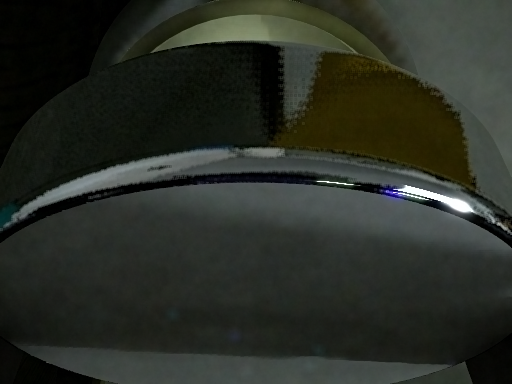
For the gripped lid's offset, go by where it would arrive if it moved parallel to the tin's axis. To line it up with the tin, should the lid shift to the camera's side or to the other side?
the camera's side

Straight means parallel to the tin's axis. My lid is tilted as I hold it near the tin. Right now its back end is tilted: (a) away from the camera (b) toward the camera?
a
